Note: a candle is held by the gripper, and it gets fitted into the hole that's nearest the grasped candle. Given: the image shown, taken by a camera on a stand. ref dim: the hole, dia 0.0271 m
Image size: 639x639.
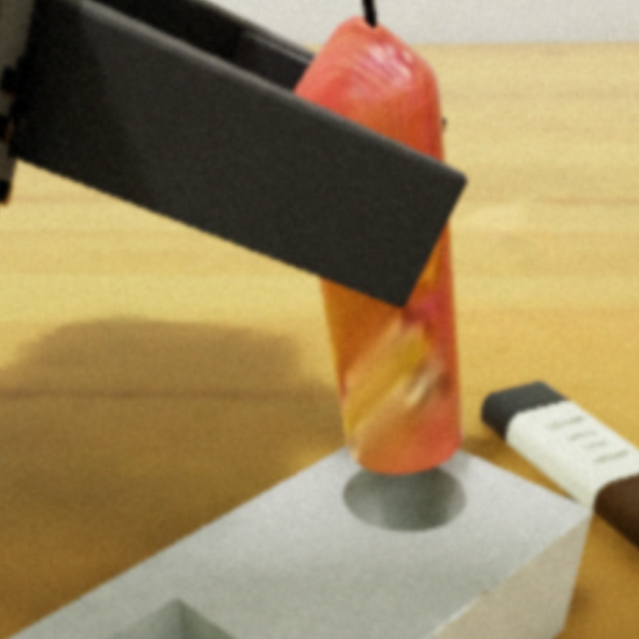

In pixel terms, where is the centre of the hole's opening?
(404, 494)
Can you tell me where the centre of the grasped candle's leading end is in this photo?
(405, 442)
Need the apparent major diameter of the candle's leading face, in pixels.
117 px
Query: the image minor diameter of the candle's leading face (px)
62 px
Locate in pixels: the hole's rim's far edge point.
(406, 461)
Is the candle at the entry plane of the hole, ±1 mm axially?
No
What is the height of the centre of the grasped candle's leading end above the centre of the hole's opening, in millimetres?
6.1 mm
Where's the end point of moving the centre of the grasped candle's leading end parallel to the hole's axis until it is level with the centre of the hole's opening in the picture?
(403, 465)
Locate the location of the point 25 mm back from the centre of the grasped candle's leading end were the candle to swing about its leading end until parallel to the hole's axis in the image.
(414, 336)
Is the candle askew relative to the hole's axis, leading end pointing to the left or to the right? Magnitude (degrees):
Right, 9°
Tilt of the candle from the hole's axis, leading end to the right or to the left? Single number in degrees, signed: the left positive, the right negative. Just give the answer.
-9
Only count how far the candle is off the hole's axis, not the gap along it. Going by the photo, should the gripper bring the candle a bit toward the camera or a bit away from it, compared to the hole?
A bit toward the camera, 11.9 mm.
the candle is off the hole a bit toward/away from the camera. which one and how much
away, 11.9 mm
